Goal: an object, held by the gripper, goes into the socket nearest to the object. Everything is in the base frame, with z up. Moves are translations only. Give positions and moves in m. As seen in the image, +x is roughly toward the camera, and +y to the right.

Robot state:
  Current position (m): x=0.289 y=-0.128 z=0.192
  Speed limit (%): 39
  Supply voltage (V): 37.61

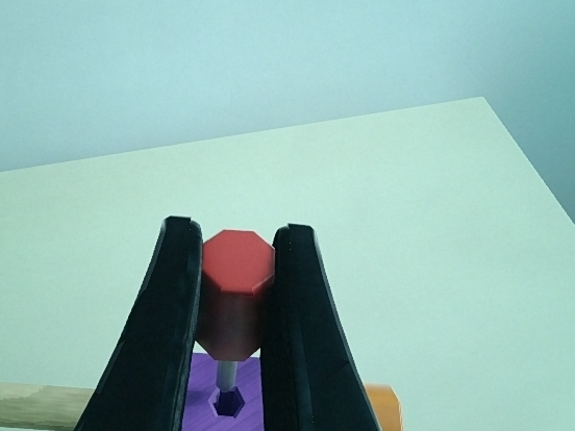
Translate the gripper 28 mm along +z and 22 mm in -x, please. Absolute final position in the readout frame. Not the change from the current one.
x=0.267 y=-0.128 z=0.220
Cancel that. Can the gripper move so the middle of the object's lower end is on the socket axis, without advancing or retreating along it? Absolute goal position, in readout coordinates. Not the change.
x=0.291 y=-0.127 z=0.192
